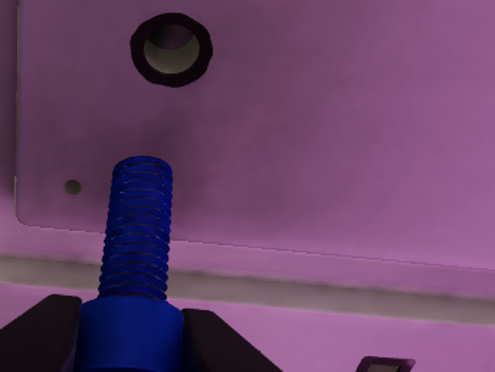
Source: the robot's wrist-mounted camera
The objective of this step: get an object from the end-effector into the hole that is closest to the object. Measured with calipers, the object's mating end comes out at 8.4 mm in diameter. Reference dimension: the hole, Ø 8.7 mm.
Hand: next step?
Tilt the object's tail end 3° to the right and 21° nearer to the camera, pivoting on its leading end. Shift the object 4.6 mm to the right and 8.0 mm nearer to the camera. Then slide it straight in.
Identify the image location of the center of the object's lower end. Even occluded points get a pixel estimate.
(142, 172)
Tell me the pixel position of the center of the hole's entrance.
(171, 51)
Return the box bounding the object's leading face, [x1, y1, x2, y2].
[112, 155, 173, 188]
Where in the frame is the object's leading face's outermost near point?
(141, 155)
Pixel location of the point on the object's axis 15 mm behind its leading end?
(136, 275)
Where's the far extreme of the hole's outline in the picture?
(171, 76)
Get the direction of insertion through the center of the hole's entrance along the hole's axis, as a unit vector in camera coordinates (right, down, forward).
[-0.01, -0.56, 0.83]
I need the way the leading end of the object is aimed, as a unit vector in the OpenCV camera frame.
[0.04, -0.82, 0.57]
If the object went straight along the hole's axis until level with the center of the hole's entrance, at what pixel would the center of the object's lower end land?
(143, 96)
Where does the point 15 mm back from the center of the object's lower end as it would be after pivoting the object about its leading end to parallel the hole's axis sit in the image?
(142, 248)
